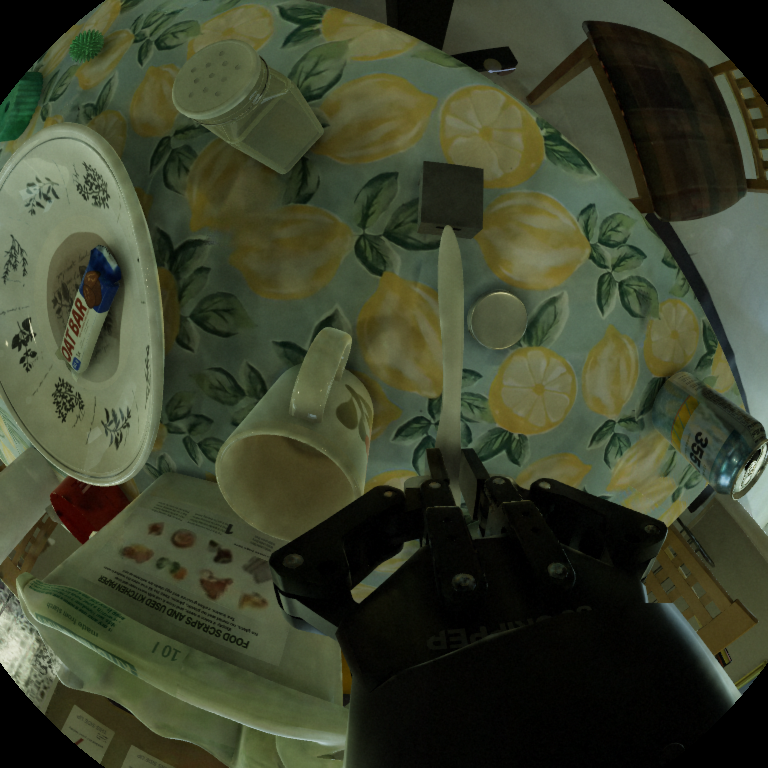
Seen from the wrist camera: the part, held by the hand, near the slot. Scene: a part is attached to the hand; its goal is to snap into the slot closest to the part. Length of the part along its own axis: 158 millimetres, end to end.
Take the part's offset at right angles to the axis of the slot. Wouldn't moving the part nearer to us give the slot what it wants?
No
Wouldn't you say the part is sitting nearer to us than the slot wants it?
Yes
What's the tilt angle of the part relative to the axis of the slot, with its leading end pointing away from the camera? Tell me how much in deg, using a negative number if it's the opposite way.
0
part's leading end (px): (447, 225)
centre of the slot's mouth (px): (448, 228)
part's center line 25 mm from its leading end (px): (450, 275)
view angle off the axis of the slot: 74 degrees
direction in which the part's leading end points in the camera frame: [-0.04, -0.98, -0.19]
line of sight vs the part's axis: 74 degrees
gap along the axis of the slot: 1.1 mm
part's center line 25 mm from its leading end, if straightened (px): (445, 275)
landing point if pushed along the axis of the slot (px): (447, 223)
